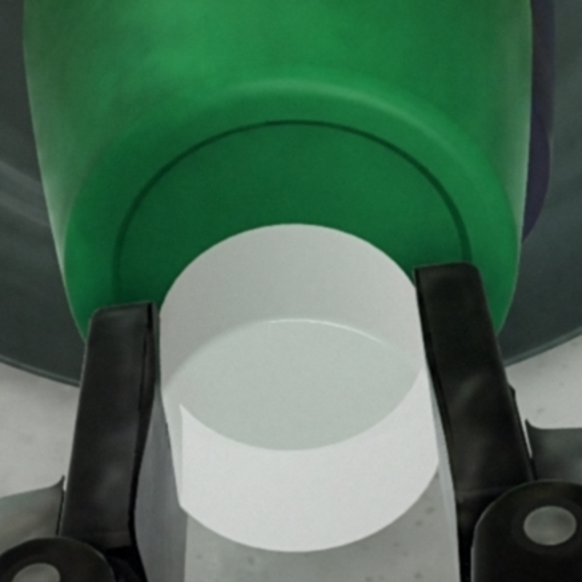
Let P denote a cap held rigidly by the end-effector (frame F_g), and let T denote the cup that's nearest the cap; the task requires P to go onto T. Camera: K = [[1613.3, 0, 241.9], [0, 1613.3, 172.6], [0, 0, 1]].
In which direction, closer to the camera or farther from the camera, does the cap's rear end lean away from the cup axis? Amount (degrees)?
1° closer

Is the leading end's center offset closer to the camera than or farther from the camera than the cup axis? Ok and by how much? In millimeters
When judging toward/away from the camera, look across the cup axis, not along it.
3.4 mm farther

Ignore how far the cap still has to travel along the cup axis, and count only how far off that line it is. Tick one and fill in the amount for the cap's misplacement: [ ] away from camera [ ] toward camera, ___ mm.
Away from camera, 3.4 mm

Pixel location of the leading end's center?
[291, 341]

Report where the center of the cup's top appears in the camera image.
[291, 276]

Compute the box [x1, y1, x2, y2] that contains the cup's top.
[63, 69, 520, 456]

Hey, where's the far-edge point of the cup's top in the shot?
[302, 456]

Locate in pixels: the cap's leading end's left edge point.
[156, 349]

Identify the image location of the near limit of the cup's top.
[278, 69]

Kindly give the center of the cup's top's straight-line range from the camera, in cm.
18.2 cm

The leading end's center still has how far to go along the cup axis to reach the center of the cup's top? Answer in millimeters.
7.9 mm

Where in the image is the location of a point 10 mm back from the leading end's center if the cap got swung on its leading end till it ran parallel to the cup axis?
[294, 397]

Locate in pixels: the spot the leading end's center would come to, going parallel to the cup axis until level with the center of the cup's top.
[289, 301]
